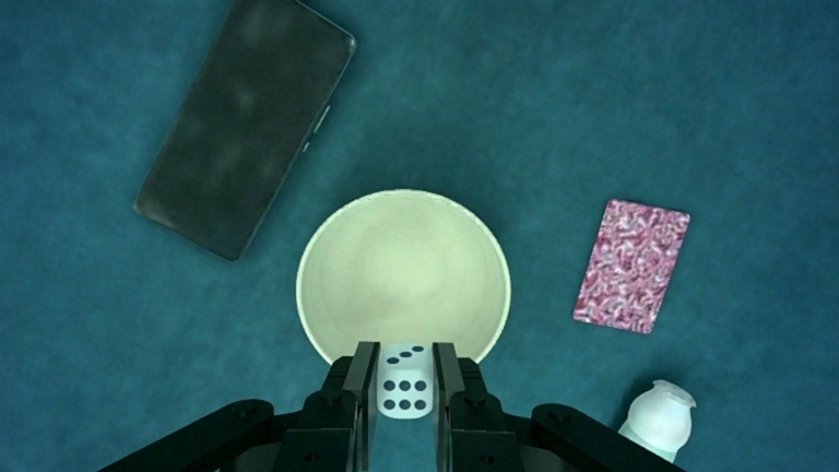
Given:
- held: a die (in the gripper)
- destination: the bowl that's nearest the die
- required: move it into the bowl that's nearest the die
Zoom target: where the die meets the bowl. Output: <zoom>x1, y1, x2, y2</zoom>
<zoom>190, 40, 610, 460</zoom>
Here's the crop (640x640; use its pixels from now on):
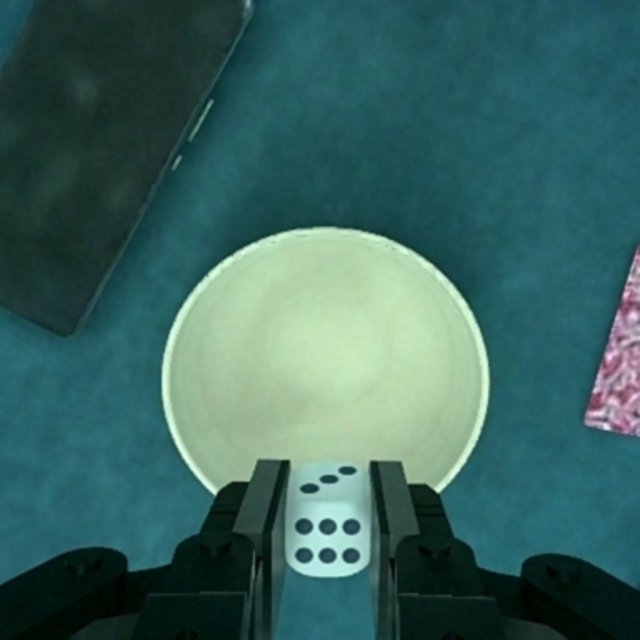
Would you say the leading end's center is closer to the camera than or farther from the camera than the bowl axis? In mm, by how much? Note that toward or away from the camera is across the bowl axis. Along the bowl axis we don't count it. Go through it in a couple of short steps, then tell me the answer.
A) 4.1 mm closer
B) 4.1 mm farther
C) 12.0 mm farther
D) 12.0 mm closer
Leading end at (328, 494), bowl at (326, 390)
Gap along the axis ≈ 95.3 mm
Pushed straight in, it lands at (331, 358)
Its miss has a component of 32.3 px closer to the camera
Scale that way ≈ 2.69 px/mm
Offset = 32.3 / 2.69 = 12.0 mm
Answer: D
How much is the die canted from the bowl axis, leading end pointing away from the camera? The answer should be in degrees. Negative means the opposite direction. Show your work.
Leading end at (328, 494)
10 mm back along its center line: (328, 519)
If it were straight, that would be at (328, 518)
The difference has a component of 0.8 px farther from the camera
At about 4.29 px/mm, that's 0.8 / 4.29 = 0.2 mm
Its back end leans asin(0.2 / 10) = 1° that way, so its leading end points closer to the camera
Answer: -1
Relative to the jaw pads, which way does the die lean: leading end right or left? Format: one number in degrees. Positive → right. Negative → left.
-1
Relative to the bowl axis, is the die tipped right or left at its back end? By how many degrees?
1 degree right
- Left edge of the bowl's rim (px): (168, 386)
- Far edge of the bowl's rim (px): (322, 530)
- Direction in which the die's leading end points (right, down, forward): [-0.03, -0.26, 0.97]
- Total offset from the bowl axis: 12.1 mm
